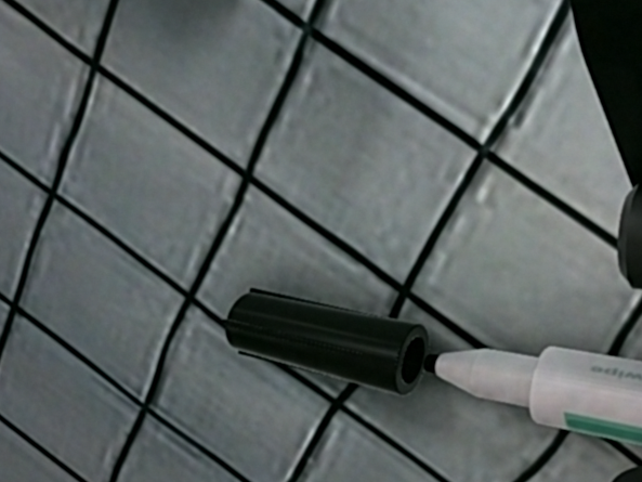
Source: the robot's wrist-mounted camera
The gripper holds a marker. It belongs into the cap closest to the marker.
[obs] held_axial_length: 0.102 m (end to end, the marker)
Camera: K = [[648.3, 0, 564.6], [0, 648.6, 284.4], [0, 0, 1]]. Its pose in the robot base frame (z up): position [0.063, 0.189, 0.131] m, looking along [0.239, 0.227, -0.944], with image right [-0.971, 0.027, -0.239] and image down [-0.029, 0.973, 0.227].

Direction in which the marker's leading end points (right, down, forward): [-0.93, -0.12, 0.36]
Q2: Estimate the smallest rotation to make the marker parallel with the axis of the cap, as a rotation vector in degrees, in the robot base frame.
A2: [-1, -8, -6]
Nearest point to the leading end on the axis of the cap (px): (428, 363)
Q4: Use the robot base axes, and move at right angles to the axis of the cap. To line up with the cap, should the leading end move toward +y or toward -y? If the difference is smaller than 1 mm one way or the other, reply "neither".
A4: neither
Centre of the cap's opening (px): (413, 360)
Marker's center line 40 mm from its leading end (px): (605, 395)
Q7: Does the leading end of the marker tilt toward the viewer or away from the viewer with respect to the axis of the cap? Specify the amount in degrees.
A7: Away, 10°
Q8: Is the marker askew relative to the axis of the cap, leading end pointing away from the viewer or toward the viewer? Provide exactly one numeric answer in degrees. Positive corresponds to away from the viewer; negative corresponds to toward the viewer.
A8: +10
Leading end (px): (428, 362)
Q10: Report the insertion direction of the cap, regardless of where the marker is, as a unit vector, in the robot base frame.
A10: [0.99, -0.17, 0.00]
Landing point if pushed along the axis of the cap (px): (413, 358)
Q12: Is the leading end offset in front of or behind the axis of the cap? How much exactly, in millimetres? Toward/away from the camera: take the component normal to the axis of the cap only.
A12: 0 mm
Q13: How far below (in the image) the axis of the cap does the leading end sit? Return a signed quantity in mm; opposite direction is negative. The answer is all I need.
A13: 0
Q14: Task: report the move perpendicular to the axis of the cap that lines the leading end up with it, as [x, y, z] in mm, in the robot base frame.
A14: [0.0, 0.3, 0.0]
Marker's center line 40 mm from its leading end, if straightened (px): (610, 405)
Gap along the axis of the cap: 4 mm
